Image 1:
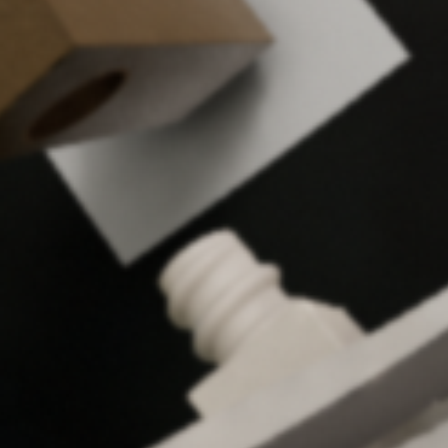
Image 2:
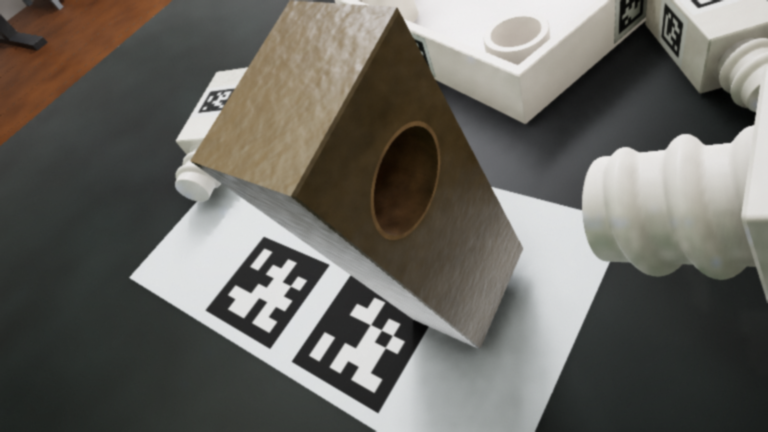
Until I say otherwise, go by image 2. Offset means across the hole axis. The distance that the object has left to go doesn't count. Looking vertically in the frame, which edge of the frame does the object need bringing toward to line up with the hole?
The bottom edge
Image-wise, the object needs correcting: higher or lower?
Lower
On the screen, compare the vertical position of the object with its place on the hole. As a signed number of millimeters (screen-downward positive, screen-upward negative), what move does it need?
+5.0 mm
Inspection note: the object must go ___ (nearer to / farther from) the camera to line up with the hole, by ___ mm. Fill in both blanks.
Farther from, 1.7 mm
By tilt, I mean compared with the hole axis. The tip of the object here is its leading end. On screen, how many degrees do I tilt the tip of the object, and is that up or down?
16°, up
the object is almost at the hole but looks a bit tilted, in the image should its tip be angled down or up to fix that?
its tip should be angled up.
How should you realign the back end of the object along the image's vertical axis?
Tilt it down
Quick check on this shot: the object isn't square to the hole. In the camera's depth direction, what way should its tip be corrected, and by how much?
Toward the camera, 13°
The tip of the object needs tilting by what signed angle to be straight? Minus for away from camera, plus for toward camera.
+13°
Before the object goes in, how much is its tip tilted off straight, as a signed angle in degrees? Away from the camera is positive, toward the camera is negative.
+13°
